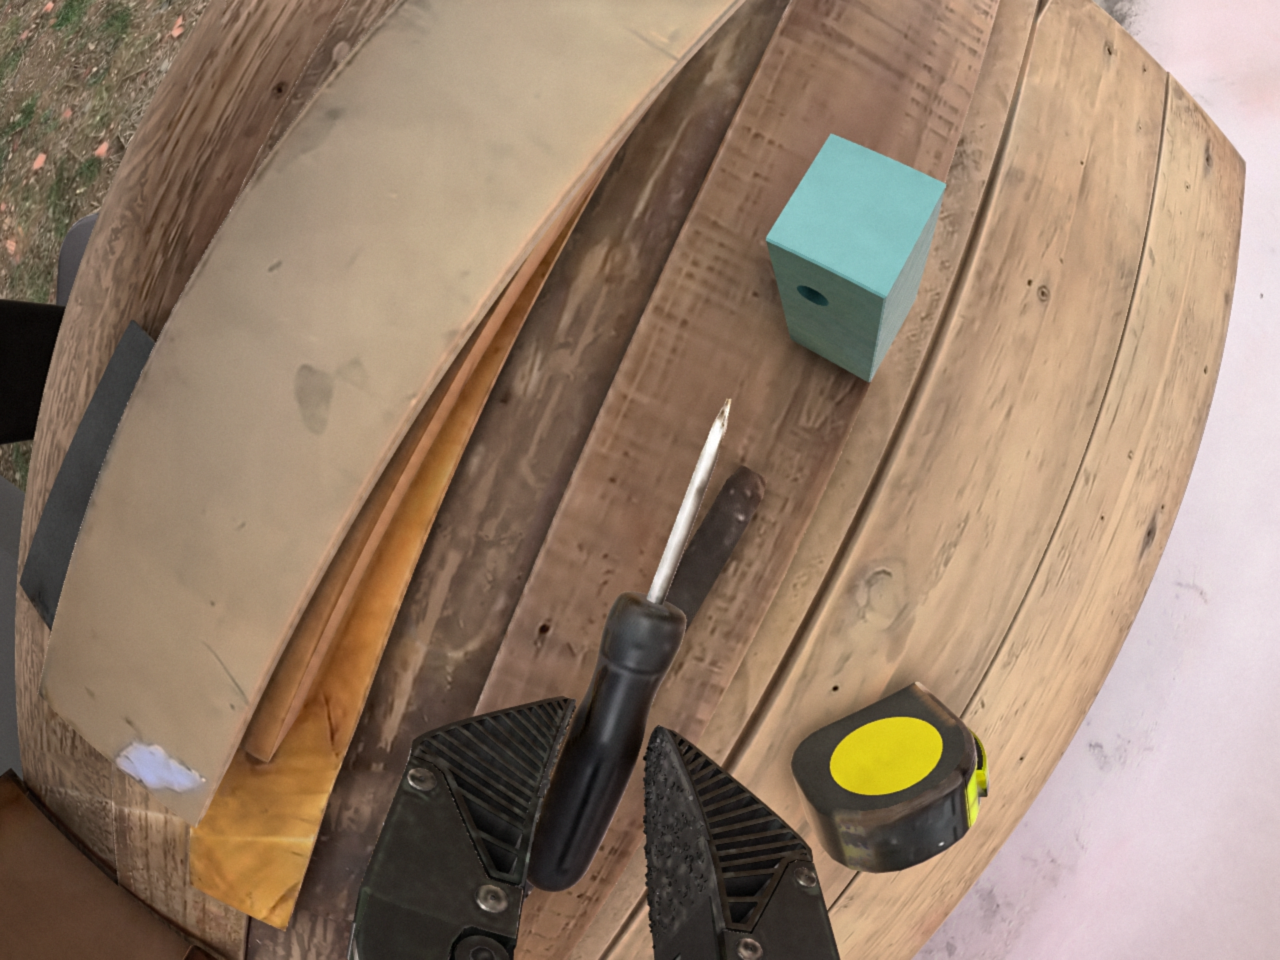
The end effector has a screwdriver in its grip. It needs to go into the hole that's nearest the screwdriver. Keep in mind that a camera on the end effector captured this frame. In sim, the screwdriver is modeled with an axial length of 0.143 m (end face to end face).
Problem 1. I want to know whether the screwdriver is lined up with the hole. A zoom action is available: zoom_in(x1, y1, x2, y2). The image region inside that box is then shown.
zoom_in(500, 160, 900, 560)
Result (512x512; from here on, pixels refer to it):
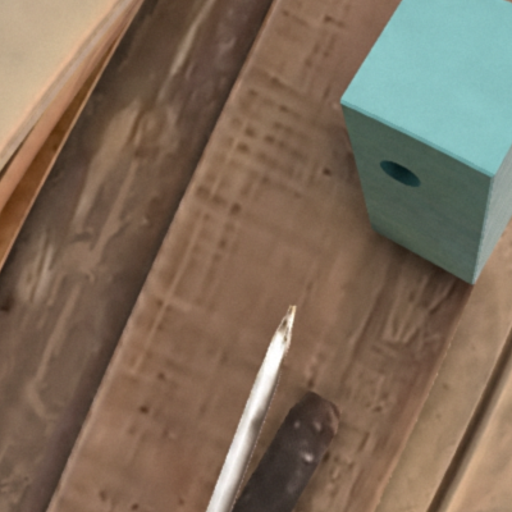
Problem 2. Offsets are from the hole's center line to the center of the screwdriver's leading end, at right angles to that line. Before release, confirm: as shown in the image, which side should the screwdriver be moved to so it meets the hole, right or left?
Right
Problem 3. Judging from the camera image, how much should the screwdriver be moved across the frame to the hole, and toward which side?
5 mm toward the right
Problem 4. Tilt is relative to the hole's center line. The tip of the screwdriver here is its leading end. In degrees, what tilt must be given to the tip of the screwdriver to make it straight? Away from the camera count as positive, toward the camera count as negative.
-3°
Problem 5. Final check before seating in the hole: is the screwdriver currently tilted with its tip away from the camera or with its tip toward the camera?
It is tilted with its tip 3° away from the camera.
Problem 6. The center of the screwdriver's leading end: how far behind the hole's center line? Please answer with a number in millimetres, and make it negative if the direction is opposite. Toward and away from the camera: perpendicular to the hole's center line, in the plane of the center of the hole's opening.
-2
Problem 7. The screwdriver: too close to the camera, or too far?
Too close
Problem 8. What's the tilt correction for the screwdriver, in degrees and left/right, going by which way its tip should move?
11° right
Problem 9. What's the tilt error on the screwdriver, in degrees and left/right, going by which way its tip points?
11° left
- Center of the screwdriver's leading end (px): (293, 305)
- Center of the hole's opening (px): (400, 173)
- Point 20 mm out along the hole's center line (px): (350, 257)
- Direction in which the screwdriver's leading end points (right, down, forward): [0.35, -0.94, -0.01]
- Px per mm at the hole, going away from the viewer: 1.6
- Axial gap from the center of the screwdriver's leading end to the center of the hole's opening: 34 mm
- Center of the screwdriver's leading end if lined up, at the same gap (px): (313, 319)
